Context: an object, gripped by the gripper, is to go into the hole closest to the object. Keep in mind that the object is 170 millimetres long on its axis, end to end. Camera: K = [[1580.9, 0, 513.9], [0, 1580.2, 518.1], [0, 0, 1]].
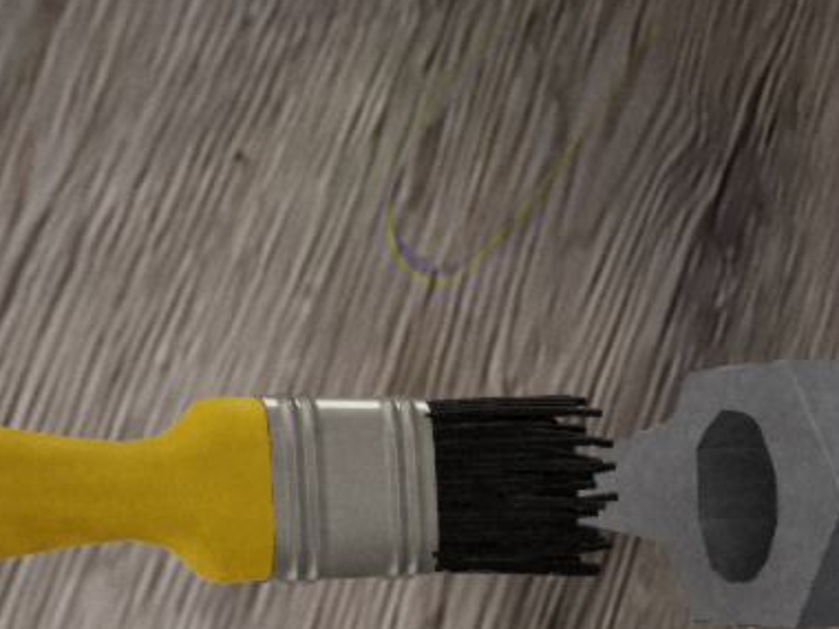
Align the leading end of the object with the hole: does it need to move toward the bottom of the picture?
yes
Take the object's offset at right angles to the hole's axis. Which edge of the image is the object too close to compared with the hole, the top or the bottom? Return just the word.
top
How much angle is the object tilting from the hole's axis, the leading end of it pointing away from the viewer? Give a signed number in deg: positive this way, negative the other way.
2
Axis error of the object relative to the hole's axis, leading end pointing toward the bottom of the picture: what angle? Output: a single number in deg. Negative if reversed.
1
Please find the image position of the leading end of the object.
(588, 484)
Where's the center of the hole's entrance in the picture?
(736, 496)
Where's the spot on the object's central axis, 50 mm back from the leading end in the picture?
(304, 488)
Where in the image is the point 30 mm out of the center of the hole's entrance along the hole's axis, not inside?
(591, 501)
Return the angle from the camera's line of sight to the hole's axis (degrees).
50°
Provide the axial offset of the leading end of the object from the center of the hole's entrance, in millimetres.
30 mm
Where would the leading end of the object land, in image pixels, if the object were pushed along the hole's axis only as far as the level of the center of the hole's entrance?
(735, 480)
